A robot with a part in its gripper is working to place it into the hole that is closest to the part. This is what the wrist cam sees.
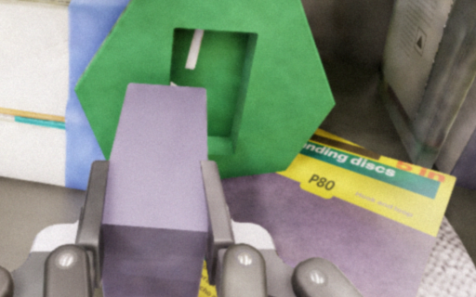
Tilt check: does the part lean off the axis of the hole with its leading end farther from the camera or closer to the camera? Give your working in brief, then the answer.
Leading end at (164, 141)
50 mm back along its center line: (156, 227)
If it were straight, that would be at (164, 218)
The difference has a component of 9.0 px farther from the camera
At about 1.66 px/mm, that's 9.0 / 1.66 = 5.4 mm
Its tail end leans asin(5.4 / 50) = 6° that way, so its leading end points closer to the camera
Answer: Closer

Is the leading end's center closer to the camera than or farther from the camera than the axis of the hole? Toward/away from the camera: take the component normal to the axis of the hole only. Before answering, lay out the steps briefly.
Leading end at (164, 141), hole at (206, 97)
Gap along the axis ≈ 18.0 mm
Pushed straight in, it lands at (164, 120)
Its miss has a component of 20.1 px farther from the camera
Scale that way ≈ 1.49 px/mm
Offset = 20.1 / 1.49 = 13.5 mm
Answer: Farther

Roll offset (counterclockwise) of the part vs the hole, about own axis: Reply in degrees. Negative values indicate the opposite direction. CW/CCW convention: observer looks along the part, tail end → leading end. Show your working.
Across its leading end, its midline runs from (129, 138) to (200, 143)
Matched to the hole, that would run from (129, 138) to (200, 144)
So it's rolled about 2° counterclockwise
Answer: 2

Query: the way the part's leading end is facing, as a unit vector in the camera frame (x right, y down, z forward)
[0.06, -0.58, 0.81]

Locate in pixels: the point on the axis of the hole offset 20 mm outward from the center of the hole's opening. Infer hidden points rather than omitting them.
(210, 119)

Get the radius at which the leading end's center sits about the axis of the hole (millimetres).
27.6 mm
